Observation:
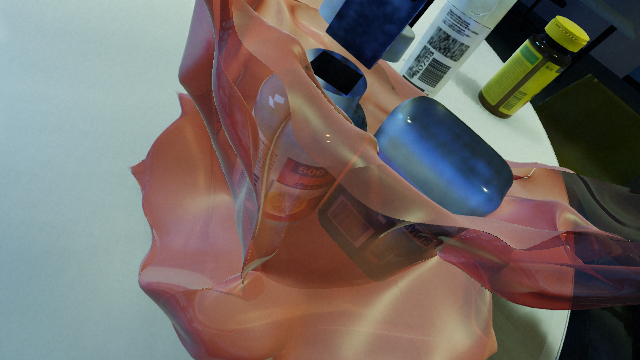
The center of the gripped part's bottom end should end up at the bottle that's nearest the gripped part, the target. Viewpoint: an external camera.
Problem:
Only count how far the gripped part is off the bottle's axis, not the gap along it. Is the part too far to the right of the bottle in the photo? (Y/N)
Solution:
Y
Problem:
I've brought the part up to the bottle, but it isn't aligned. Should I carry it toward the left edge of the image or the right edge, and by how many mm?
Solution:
The left edge, 2 mm
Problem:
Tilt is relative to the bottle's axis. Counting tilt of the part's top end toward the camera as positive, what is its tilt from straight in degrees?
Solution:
-12°
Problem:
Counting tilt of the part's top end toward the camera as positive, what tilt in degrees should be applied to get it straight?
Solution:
12°
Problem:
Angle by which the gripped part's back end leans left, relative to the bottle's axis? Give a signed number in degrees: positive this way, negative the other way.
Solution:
-3
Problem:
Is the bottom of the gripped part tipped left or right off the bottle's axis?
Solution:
left
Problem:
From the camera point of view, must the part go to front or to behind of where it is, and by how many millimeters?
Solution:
To front, 10 mm
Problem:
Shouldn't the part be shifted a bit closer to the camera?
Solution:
Yes
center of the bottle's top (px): [335, 71]
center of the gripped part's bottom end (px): [360, 34]
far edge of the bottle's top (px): [343, 55]
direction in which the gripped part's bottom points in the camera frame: [-0.47, 0.67, 0.58]
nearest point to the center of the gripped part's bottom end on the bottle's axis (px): [350, 41]
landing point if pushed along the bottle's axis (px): [345, 63]
